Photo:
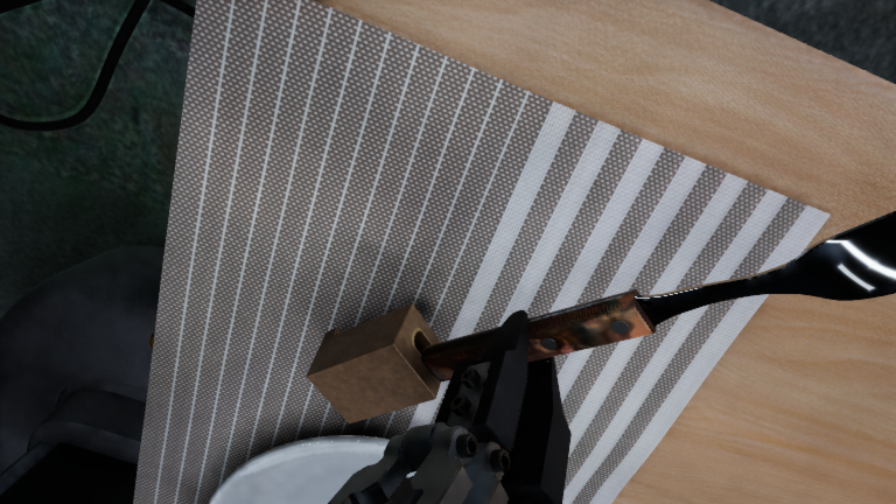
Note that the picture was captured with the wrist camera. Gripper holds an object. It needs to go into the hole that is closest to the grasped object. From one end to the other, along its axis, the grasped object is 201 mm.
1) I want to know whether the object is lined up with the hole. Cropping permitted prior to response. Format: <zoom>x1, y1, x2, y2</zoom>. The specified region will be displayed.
<zoom>400, 280, 520, 400</zoom>
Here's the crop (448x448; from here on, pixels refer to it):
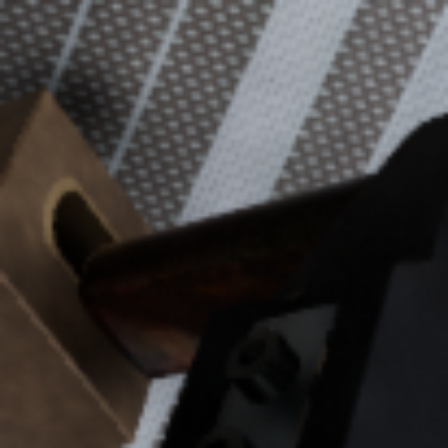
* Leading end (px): (118, 315)
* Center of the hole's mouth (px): (97, 259)
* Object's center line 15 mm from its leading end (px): (207, 292)
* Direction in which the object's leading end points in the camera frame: [-0.72, 0.33, 0.61]
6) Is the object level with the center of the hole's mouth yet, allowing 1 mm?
Yes
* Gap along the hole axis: 0.0008 m
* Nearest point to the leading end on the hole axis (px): (102, 257)
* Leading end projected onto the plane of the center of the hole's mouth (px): (113, 316)
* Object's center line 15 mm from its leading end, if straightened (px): (220, 281)
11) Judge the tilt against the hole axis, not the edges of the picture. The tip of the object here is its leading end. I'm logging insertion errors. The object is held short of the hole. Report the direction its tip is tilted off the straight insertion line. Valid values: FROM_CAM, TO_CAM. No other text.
FROM_CAM
